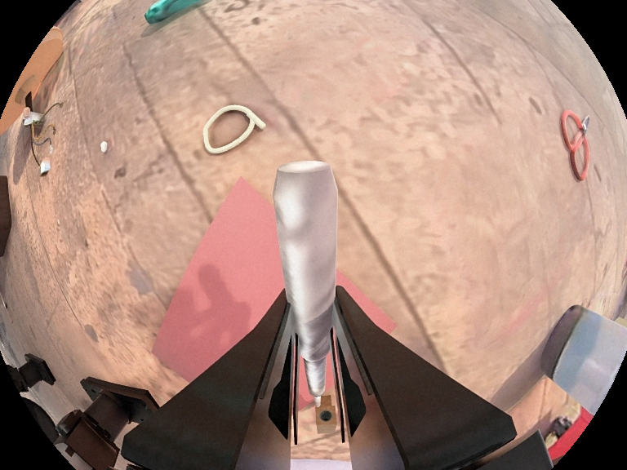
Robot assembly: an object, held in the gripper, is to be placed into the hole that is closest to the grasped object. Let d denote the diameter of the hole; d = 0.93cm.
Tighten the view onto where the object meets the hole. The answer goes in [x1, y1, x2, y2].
[270, 370, 370, 470]
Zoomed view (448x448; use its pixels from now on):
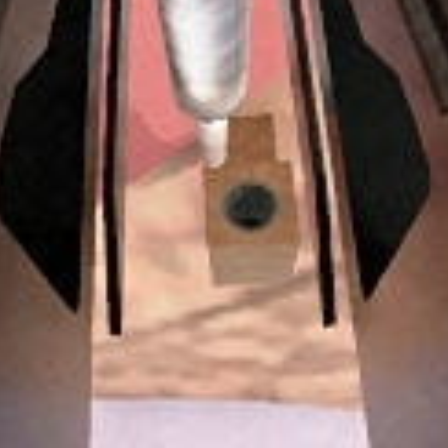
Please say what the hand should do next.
Shift the object 6.3 mm right and 7.2 mm closer to the camera. Then push it straight in.
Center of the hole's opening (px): x=250, y=206
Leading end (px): x=214, y=156
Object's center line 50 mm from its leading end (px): x=207, y=53
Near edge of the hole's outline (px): x=250, y=228
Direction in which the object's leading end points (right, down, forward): [0.03, 0.86, 0.50]
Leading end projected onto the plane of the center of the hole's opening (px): x=215, y=172
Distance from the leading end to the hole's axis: 9.5 mm
